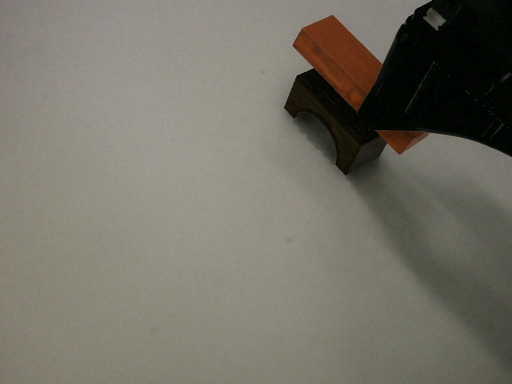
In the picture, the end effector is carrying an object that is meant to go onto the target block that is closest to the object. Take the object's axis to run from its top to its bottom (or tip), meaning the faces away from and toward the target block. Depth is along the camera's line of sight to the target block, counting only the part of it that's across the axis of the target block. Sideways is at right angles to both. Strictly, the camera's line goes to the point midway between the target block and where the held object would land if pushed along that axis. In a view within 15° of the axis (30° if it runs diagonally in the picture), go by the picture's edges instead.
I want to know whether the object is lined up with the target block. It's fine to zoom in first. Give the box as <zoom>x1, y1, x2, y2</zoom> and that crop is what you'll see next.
<zoom>270, 0, 500, 230</zoom>
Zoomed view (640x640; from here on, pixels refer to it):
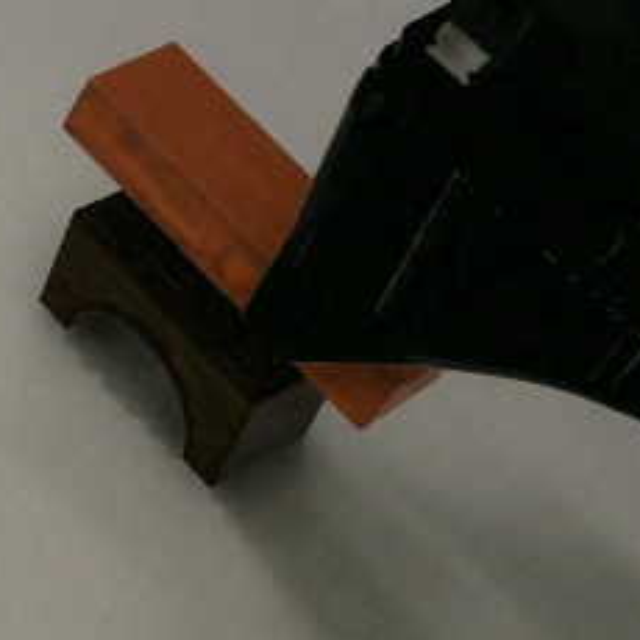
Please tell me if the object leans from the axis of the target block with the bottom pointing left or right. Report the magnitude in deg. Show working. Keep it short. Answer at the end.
Bottom at (247, 254)
10 mm back along its center line: (270, 221)
If it were straight, that would be at (263, 220)
The difference has a component of 6.6 px right
At about 4.99 px/mm, that's 6.6 / 4.99 = 1.3 mm
Its top leans asin(1.3 / 10) = 7° that way, so its bottom points left
Final answer: left, 7°
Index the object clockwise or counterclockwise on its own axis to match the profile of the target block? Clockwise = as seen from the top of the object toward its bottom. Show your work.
Across its bottom, its midline runs from (102, 107) to (398, 407)
Matched to the target block, that would run from (117, 102) to (384, 414)
So it's rolled about 6° counterclockwise
Final answer: clockwise
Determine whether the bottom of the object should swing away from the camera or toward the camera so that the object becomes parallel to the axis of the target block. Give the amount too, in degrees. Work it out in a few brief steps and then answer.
If it were straight, the object would be seen about 47° from end-on
It's seen about 53° from end-on
Its top leans 53 - 47 = 6° away from the camera, so its bottom points toward the camera
Final answer: away, 6°
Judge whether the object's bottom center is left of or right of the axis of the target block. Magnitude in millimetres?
right, 4.1 mm
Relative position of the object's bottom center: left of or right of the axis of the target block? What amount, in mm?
right, 4.1 mm
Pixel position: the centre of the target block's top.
(212, 281)
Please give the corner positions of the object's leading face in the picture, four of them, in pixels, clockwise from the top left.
(59, 127), (144, 88), (436, 381), (358, 433)
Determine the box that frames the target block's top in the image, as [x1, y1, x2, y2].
[70, 164, 355, 407]
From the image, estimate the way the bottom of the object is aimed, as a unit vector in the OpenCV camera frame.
[-0.37, 0.57, 0.73]
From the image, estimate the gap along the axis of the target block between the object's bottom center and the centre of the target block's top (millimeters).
12.1 mm
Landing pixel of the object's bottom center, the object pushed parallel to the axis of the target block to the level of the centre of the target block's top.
(228, 293)
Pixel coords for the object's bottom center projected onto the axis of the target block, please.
(231, 242)
